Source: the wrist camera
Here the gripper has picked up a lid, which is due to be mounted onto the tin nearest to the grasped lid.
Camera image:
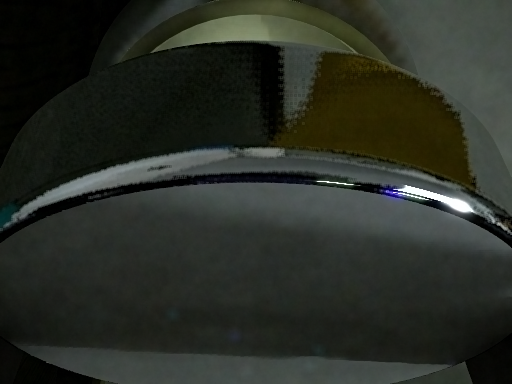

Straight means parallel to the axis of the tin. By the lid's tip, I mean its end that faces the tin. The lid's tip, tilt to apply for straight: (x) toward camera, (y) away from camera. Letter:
y

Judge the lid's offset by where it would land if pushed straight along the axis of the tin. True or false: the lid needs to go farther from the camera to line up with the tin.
False

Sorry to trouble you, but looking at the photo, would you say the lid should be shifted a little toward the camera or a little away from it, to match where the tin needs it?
toward

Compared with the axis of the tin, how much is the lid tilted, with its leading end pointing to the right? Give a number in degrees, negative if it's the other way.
1

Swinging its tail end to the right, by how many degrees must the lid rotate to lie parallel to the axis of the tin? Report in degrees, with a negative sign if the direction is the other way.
1
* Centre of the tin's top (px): x=254, y=180
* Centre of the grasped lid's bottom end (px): x=254, y=240
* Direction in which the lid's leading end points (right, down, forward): [0.00, -0.80, 0.61]
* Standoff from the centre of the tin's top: 20.1 mm
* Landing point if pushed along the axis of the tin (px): x=254, y=185
